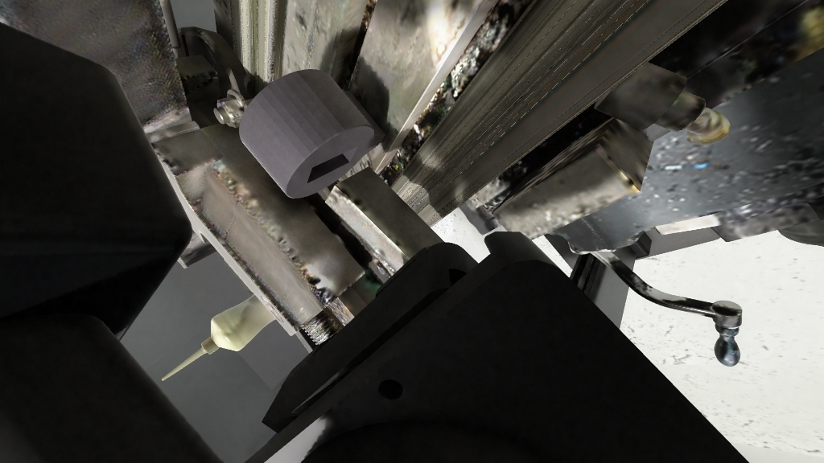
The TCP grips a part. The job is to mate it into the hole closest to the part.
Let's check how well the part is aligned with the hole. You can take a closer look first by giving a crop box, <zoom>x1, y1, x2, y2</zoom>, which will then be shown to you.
<zoom>240, 90, 450, 300</zoom>
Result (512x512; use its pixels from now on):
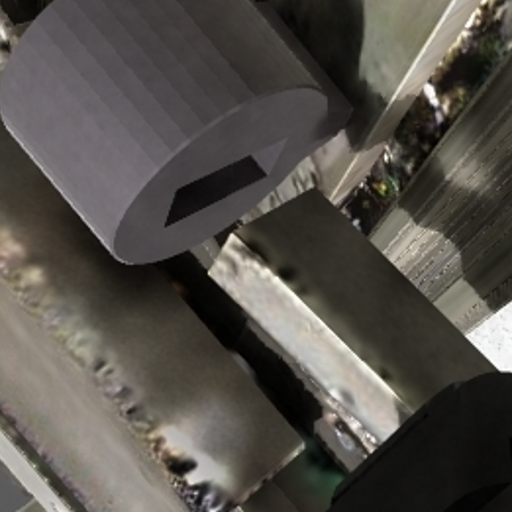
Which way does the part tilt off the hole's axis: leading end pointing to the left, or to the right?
Left
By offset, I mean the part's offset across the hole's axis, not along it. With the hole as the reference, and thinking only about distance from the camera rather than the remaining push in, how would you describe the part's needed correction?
Further from the camera
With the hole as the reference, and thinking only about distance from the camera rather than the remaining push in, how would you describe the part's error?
Closer to the camera than the target
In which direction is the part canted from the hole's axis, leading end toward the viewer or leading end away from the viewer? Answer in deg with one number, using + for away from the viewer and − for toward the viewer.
0
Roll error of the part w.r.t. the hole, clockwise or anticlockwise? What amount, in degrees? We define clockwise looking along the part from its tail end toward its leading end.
Clockwise, 13°
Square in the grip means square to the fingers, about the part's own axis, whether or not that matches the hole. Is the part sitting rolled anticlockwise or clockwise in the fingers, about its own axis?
Anticlockwise
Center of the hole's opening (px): x=227, y=181
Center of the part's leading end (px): x=263, y=227
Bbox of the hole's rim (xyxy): [163, 136, 288, 228]
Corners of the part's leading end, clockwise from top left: x=230, y=231, x=315, y=184, x=289, y=223, x=205, y=273
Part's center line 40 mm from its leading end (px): x=388, y=351
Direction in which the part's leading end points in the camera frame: [-0.71, -0.70, -0.04]
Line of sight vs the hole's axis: 71°
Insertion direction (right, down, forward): [-0.64, -0.77, -0.03]
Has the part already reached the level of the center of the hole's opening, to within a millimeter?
No
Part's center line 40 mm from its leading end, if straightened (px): x=375, y=363
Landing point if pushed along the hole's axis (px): x=220, y=175
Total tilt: 6°
